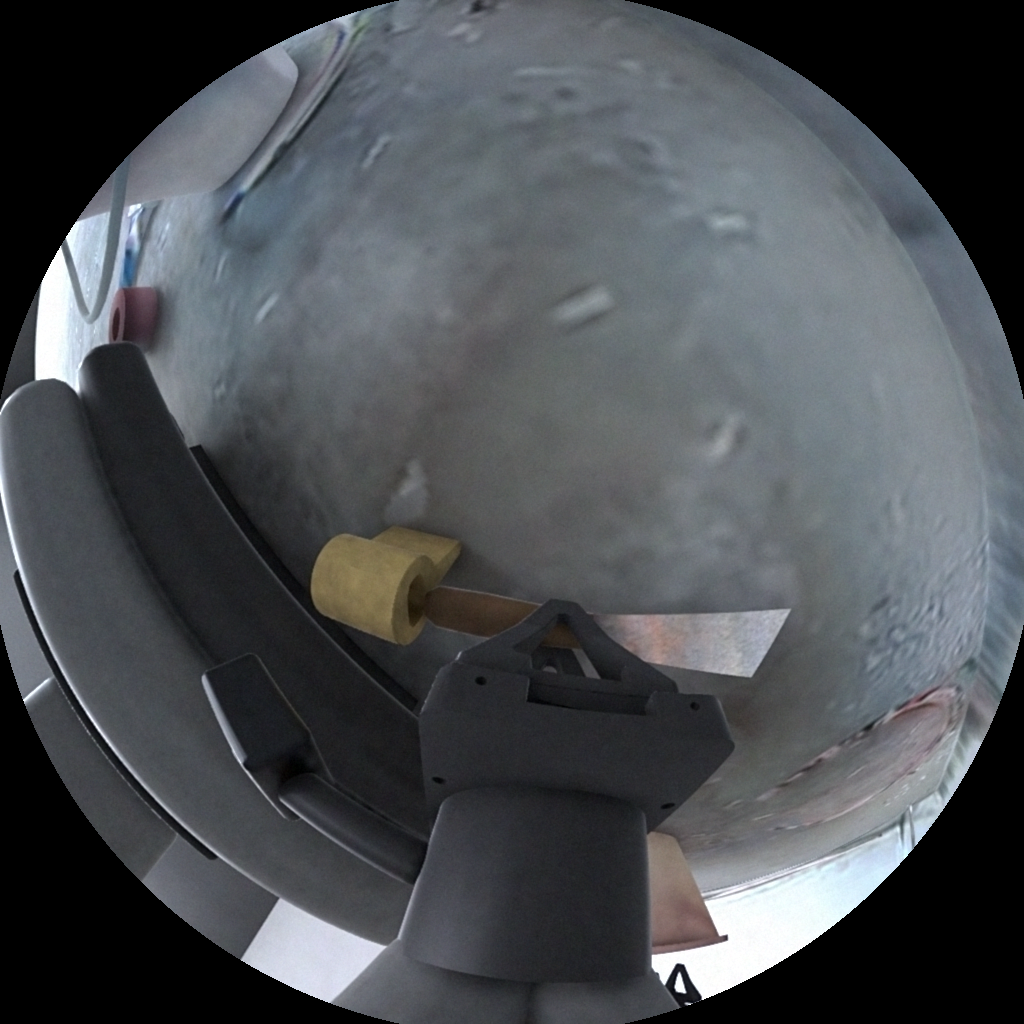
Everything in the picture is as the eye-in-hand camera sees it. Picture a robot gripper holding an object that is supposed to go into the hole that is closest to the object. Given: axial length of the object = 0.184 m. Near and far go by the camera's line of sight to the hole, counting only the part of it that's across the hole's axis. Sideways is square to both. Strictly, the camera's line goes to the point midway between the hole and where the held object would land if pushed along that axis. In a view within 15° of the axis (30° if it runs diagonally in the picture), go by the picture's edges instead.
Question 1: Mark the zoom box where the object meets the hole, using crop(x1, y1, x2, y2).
crop(360, 510, 560, 710)
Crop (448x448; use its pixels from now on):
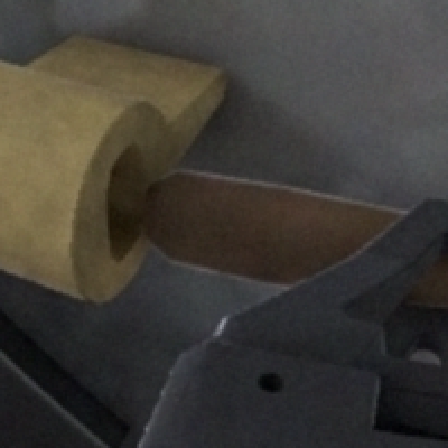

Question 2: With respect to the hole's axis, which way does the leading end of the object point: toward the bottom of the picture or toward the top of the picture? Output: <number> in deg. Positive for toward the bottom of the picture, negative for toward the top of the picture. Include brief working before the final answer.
Leading end at [149, 211]
30 mm back along its center line: [283, 238]
If it were straight, that would be at [279, 247]
The difference has a component of 10.4 px toward the top of the picture
At about 4.69 px/mm, that's 10.4 / 4.69 = 2.2 mm
Its back end leans asin(2.2 / 30) = 4° that way, so its leading end points toward the bottom of the picture
Final answer: 4

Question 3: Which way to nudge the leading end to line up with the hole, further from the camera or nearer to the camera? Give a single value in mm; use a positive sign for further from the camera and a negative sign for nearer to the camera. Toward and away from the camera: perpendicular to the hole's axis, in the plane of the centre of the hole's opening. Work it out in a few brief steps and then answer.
Leading end at [149, 211], hole at [126, 203]
Gap along the axis ≈ 0.8 mm
Pushed straight in, it lands at [146, 210]
Its miss has a component of 21.4 px further from the camera
Scale that way ≈ 1.75 px/mm
Offset = 21.4 / 1.75 = 12.2 mm
Final answer: -12.2

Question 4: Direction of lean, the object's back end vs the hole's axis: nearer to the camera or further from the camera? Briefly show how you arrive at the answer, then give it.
If it were straight, the object would be seen about 69° from end-on
It's seen about 74° from end-on
Its back end leans 74 - 69 = 5° further from the camera, so its leading end points nearer to the camera
Final answer: Further
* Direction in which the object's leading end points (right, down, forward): [-0.98, -0.15, 0.10]
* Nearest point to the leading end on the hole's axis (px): [129, 204]
